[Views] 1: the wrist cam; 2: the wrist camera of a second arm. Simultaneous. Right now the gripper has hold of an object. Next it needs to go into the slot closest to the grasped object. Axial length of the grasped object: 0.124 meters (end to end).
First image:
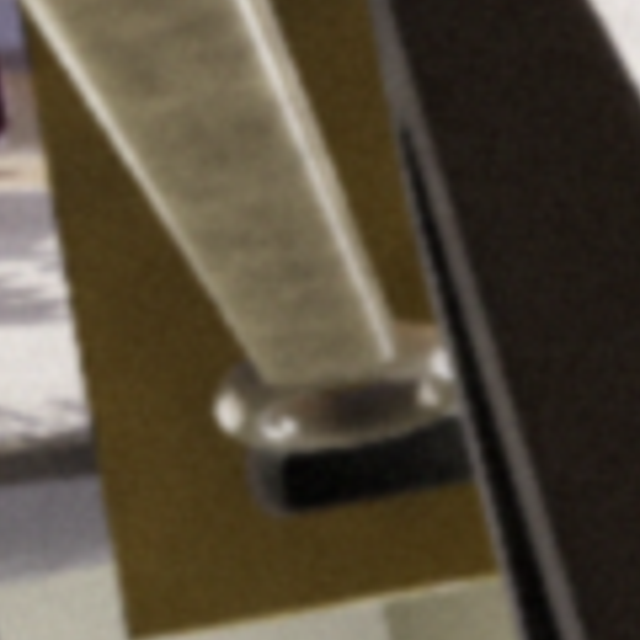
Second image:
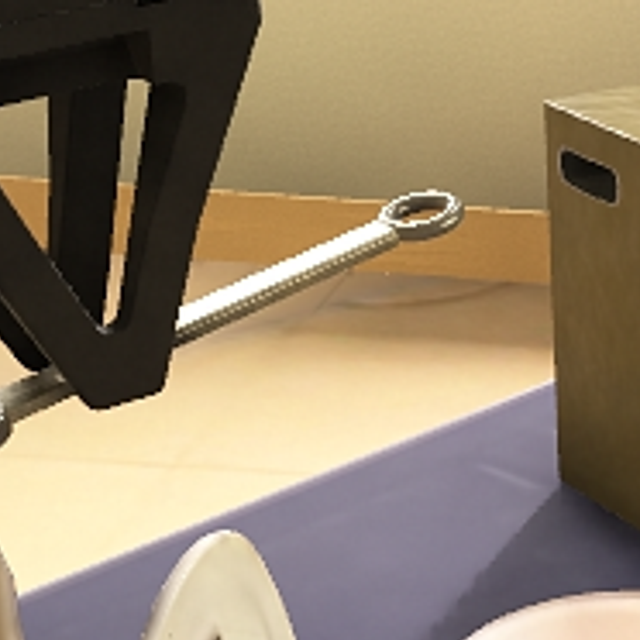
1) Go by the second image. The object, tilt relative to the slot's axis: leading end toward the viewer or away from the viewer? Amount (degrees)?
Toward, 2°
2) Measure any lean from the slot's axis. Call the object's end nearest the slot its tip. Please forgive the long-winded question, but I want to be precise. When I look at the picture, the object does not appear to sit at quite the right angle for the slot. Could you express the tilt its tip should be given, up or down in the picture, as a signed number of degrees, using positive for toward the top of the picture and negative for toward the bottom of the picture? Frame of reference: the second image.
-12°
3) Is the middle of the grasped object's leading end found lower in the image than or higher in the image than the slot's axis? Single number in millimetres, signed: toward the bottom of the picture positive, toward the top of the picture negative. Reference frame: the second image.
-0.2
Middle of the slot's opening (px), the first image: [384, 449]
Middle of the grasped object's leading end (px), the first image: [364, 423]
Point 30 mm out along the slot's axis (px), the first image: [364, 423]
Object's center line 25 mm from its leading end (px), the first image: [310, 317]
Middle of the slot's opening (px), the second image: [588, 177]
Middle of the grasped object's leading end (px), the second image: [457, 200]
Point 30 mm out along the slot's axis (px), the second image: [467, 199]
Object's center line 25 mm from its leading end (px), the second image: [355, 246]
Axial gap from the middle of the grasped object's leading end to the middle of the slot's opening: 32.3 mm
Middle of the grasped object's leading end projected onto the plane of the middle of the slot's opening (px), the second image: [588, 176]
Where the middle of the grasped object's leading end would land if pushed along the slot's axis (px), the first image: [385, 451]
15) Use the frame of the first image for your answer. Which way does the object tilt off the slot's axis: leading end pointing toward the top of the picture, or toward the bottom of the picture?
Down
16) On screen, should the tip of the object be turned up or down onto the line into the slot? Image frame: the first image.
up
